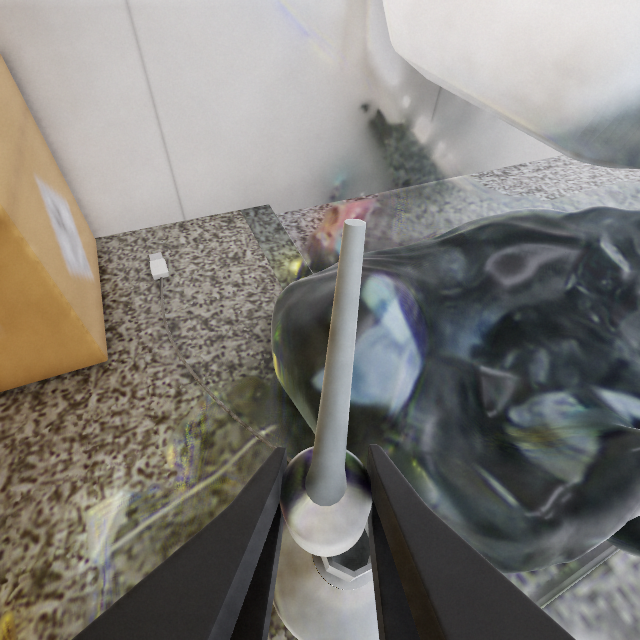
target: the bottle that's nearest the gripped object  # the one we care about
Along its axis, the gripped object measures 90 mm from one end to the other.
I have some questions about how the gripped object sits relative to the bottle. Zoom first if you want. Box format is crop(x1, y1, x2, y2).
crop(180, 370, 430, 620)
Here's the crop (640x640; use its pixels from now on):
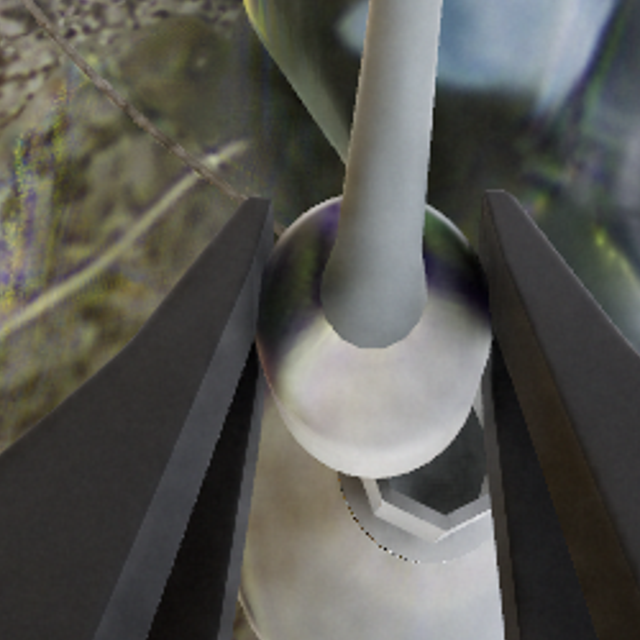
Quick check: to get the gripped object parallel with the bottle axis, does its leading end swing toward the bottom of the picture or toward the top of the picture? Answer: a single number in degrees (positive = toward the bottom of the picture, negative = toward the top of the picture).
-1
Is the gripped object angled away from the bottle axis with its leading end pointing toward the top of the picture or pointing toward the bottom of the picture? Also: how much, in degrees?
down, 1°
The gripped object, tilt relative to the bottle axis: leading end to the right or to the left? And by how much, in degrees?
right, 4°
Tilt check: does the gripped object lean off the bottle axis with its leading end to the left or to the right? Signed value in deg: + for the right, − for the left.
4
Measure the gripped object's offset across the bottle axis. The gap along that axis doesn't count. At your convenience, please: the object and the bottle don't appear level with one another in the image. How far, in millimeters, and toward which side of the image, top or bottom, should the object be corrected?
Toward the bottom, 6.8 mm
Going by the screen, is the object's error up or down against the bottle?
The error is up on the screen.
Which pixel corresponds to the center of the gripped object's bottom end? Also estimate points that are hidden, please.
(373, 353)
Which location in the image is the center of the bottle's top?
(440, 429)
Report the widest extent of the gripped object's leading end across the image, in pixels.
231 px
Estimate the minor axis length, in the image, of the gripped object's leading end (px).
210 px
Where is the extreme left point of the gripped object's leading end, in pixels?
(268, 354)
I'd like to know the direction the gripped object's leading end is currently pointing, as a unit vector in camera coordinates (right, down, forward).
[0.01, 0.66, 0.75]
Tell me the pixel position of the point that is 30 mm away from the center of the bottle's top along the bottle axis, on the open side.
(479, 370)
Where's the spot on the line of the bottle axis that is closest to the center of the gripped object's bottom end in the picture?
(447, 420)
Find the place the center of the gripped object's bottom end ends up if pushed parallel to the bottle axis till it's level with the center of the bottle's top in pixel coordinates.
(370, 365)
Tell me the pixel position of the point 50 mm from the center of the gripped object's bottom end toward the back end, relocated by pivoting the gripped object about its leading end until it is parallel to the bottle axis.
(416, 194)
